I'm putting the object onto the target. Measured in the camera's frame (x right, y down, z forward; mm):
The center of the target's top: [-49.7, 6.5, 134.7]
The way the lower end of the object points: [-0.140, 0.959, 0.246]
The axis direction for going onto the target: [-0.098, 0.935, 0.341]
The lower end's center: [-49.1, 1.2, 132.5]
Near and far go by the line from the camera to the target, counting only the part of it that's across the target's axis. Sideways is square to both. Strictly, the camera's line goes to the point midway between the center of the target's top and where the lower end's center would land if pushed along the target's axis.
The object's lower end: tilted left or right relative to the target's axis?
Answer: Left
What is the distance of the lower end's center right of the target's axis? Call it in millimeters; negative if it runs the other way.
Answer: 0.0
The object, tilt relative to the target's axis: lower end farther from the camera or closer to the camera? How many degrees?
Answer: 4 degrees closer
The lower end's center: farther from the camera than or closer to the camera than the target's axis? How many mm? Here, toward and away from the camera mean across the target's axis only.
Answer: 0.3 mm closer
